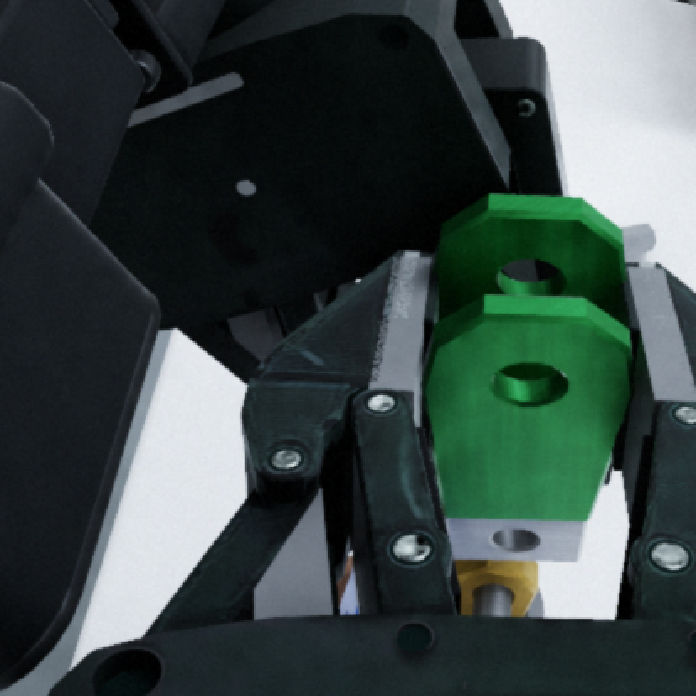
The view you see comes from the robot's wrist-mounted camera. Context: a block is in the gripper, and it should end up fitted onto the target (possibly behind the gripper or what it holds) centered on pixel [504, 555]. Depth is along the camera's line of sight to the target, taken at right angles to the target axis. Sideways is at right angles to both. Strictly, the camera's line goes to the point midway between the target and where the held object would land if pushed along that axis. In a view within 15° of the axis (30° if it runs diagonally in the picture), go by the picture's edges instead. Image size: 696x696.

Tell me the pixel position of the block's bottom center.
(513, 514)

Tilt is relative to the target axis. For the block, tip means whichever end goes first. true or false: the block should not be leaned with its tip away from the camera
true

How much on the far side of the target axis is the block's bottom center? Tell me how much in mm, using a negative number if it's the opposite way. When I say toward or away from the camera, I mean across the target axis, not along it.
-2.6

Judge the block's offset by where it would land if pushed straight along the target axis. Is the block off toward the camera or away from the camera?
toward the camera

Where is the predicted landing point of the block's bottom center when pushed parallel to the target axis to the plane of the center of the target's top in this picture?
(491, 560)

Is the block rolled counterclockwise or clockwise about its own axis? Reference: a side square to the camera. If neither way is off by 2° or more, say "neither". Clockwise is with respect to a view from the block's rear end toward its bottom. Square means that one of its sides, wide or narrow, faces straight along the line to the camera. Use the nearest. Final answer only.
counterclockwise

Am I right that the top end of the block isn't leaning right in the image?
Yes

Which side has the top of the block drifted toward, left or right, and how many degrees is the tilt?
Left, 9.7°

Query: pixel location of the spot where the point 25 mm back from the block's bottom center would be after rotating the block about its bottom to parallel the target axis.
(552, 433)

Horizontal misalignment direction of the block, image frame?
left

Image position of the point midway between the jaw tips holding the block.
(524, 332)

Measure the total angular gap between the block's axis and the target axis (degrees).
17.7
